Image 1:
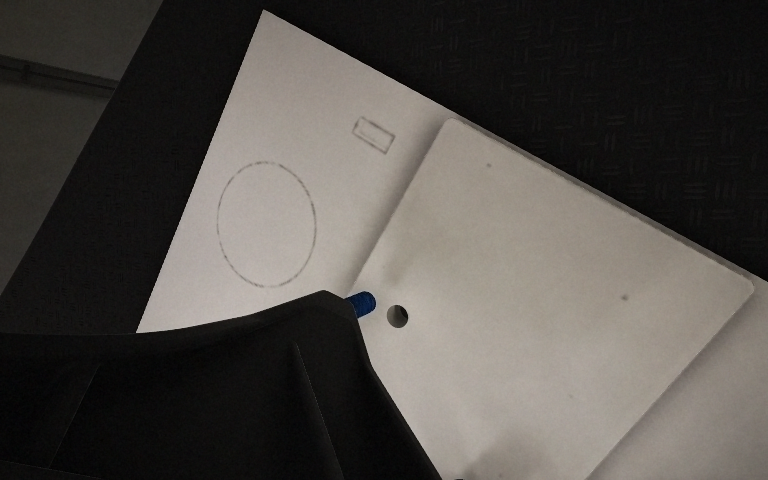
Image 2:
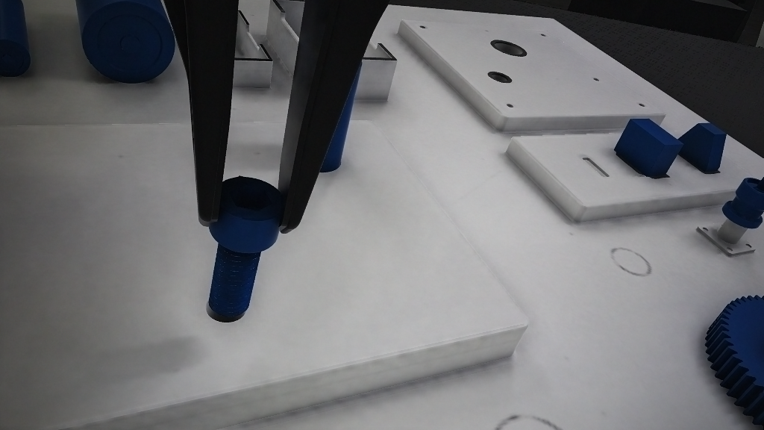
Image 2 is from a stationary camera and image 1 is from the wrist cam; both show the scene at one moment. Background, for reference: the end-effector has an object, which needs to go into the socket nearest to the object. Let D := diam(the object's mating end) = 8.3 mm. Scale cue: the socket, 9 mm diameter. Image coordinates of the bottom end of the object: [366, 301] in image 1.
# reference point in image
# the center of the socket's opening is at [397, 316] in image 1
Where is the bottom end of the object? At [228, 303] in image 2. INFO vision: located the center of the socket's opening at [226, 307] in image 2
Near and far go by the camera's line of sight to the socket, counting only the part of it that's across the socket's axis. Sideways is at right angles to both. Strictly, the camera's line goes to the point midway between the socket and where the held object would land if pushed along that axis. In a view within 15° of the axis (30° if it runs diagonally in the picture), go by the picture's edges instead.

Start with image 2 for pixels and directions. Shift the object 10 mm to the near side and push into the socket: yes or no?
No. That move goes the wrong way. Tilt the object's tail end 4 degrees left, pivoting on its leading end. Shift the object 10 mm to the far side. Then guide it straight in.
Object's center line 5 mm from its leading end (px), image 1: [359, 305]
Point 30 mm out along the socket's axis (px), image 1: [361, 337]
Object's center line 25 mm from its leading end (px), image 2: [249, 210]
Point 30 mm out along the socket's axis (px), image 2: [237, 204]
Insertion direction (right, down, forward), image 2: [-0.23, 0.78, 0.58]
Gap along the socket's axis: 12 mm
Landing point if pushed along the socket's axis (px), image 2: [224, 342]
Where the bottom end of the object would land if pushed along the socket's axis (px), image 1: [380, 295]
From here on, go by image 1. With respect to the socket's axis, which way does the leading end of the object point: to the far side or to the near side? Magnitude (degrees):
Near side, 4 degrees
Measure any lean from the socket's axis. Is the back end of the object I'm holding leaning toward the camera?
No.
